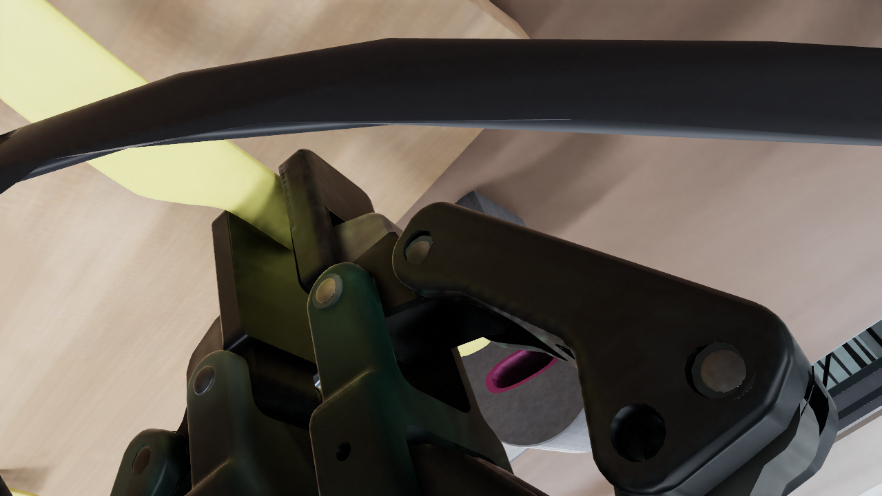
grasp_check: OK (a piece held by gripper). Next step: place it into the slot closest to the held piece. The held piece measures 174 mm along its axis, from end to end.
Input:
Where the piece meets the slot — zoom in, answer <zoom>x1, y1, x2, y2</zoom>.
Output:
<zoom>450, 280, 590, 420</zoom>
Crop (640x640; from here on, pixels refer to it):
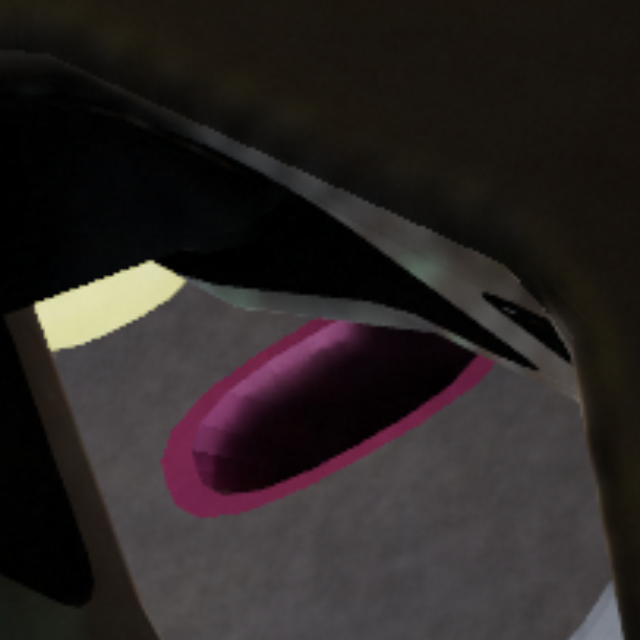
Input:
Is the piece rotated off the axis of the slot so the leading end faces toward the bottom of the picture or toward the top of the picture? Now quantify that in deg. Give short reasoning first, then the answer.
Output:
Leading end at [128, 307]
10 mm back along its center line: [49, 252]
If it were straight, that would be at [40, 281]
The difference has a component of 30.6 px toward the top of the picture
At about 15.59 px/mm, that's 30.6 / 15.59 = 2.0 mm
Its tail end leans asin(2.0 / 10) = 12° that way, so its leading end points toward the bottom of the picture
So: Down, 12 deg
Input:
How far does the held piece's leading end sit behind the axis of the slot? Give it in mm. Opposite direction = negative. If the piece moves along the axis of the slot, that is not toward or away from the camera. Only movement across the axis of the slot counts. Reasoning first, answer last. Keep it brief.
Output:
Leading end at [128, 307], slot at [336, 388]
Gap along the axis ≈ 22.2 mm
Pushed straight in, it lands at [303, 359]
Its miss has a component of 39.8 px away from the viewer
Scale that way ≈ 11.93 px/mm
Offset = 39.8 / 11.93 = 3.3 mm
So: 3.3
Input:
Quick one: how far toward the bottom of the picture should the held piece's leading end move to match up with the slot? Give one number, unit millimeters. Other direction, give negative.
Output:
1.3
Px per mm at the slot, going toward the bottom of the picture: 14.1
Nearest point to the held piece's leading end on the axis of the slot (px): [162, 337]
